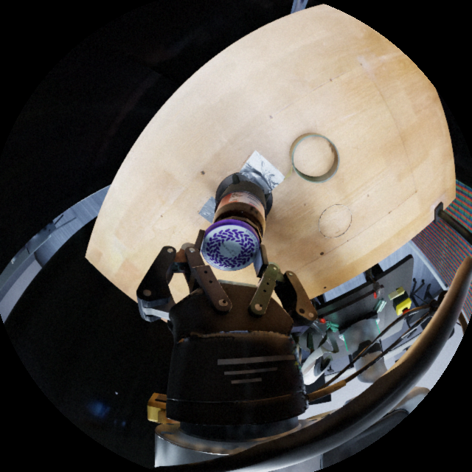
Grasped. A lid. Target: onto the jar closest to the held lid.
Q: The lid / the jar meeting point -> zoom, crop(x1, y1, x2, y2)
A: crop(160, 200, 270, 310)
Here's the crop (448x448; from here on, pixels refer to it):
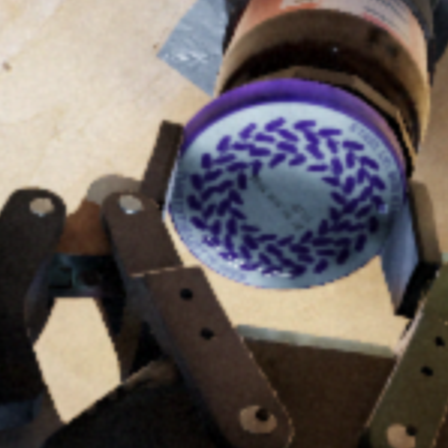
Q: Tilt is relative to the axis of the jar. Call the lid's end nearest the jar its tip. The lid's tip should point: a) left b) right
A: b
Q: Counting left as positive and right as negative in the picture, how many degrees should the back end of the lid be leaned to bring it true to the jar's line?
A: 8°
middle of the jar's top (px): (309, 169)
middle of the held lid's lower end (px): (286, 185)
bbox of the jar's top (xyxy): [208, 77, 413, 247]
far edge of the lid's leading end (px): (269, 272)
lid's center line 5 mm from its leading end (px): (286, 195)
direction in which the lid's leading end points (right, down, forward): [-0.05, -0.54, 0.84]
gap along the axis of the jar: 8.0 mm
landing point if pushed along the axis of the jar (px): (289, 168)
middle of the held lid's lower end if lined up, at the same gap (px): (306, 186)
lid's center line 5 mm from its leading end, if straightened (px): (283, 195)
